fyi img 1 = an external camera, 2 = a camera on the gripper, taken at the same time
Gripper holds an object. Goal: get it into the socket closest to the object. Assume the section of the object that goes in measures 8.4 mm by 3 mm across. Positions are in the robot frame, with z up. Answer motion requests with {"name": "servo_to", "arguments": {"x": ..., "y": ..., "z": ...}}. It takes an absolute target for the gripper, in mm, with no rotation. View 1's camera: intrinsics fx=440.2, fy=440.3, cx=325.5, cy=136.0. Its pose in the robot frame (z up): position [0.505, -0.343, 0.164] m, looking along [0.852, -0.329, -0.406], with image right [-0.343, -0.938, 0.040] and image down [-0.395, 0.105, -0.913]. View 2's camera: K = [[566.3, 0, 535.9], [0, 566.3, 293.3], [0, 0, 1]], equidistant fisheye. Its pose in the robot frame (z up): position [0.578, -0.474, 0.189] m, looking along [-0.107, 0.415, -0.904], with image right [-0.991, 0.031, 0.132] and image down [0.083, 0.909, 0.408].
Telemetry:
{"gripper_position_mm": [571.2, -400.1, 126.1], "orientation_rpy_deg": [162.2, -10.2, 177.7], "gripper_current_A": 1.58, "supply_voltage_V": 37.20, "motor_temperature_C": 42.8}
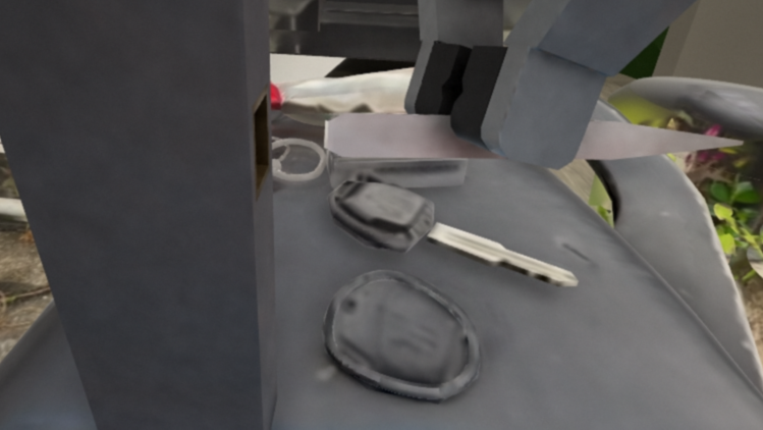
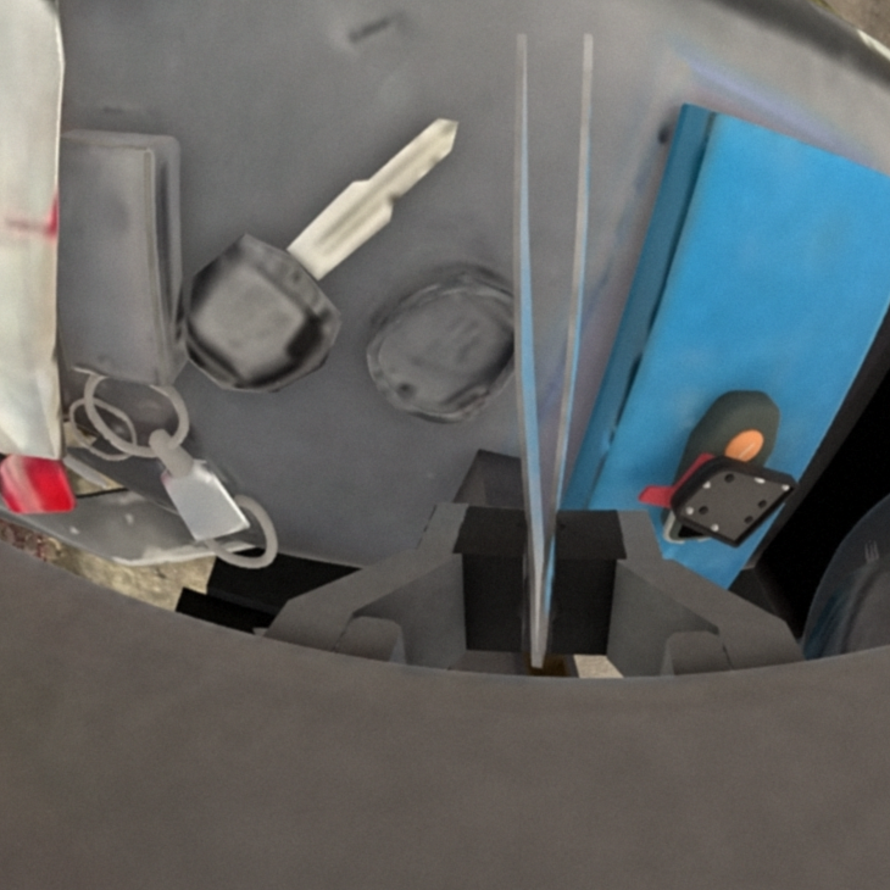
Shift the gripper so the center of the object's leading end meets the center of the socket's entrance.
{"name": "servo_to", "arguments": {"x": 569.1, "y": -387.9, "z": 127.0}}
